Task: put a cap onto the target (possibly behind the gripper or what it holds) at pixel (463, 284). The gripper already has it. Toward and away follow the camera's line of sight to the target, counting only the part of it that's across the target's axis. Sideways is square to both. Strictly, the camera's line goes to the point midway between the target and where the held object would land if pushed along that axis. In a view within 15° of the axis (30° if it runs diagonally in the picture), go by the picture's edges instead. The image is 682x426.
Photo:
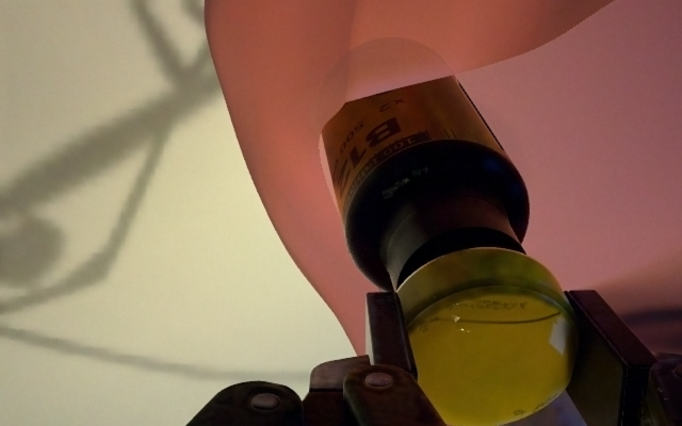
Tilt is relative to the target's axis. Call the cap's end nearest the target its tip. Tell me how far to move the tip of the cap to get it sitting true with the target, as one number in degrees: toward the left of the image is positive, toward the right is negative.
5°
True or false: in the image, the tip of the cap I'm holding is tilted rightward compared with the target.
True
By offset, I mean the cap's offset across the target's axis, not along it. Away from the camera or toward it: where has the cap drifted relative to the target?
Away from it
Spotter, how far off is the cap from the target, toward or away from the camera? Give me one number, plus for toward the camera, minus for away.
-2.9 mm
